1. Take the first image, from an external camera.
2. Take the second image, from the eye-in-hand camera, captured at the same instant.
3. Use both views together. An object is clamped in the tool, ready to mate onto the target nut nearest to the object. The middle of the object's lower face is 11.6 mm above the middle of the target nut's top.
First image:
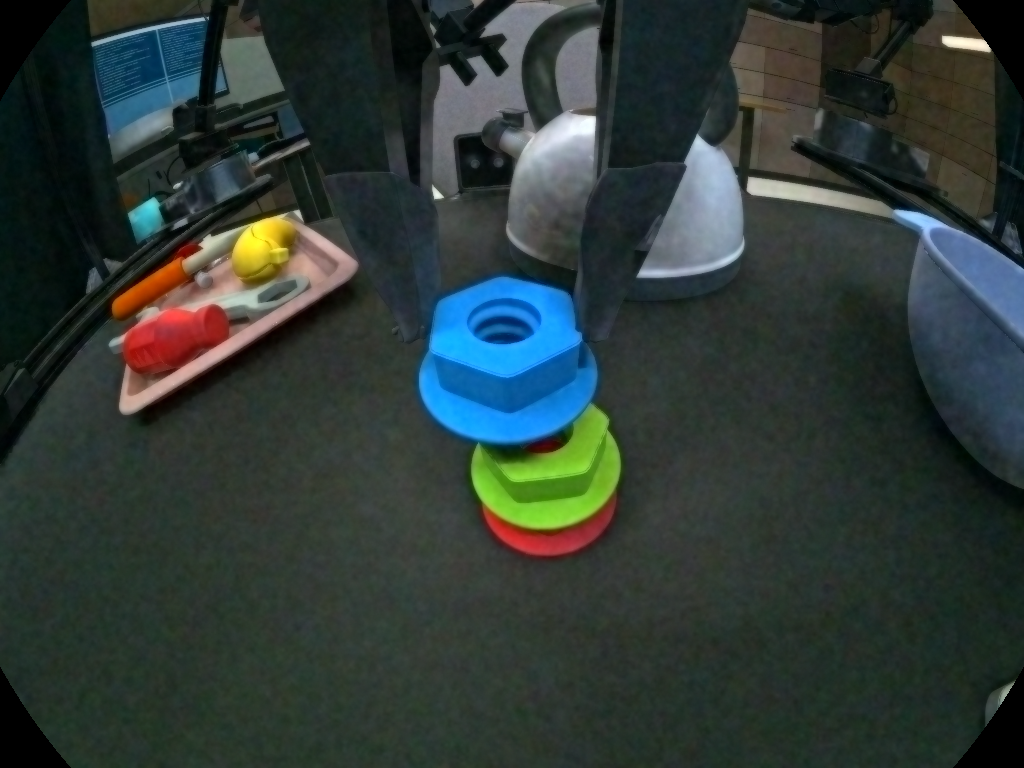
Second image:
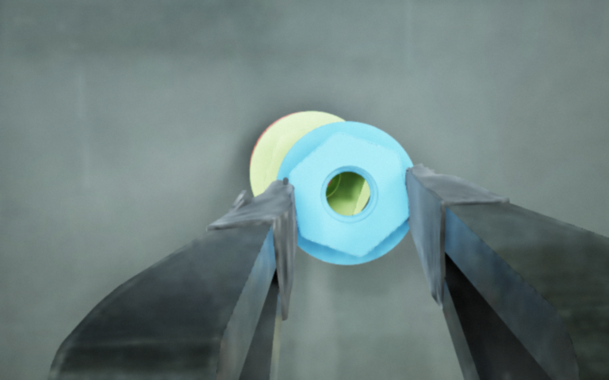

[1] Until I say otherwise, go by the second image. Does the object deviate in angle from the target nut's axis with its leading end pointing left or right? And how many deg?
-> right, 5°
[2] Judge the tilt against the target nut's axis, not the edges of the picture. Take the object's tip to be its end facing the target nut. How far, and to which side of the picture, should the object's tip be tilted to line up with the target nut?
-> 5° to the left
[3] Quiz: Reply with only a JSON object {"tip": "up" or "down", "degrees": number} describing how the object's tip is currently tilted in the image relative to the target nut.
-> {"tip": "down", "degrees": 3}
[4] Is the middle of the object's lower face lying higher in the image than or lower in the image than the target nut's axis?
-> lower
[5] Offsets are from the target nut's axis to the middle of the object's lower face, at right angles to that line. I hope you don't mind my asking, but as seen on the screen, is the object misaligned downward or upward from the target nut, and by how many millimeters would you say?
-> Downward, 4 mm
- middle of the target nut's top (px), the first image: (542, 427)
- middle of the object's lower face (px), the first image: (507, 372)
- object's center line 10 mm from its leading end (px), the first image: (505, 332)
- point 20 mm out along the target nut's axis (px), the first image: (535, 351)
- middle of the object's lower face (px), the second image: (346, 193)
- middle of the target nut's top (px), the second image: (316, 175)
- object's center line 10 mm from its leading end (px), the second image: (348, 194)
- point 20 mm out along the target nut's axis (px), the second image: (323, 179)
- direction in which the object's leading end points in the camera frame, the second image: [0.01, -0.02, 1.00]
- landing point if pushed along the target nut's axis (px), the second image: (340, 189)
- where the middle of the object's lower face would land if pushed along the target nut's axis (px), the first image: (514, 413)
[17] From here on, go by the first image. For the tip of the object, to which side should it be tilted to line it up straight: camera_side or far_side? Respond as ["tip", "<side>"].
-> ["tip", "camera_side"]
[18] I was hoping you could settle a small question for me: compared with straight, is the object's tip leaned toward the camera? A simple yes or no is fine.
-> No
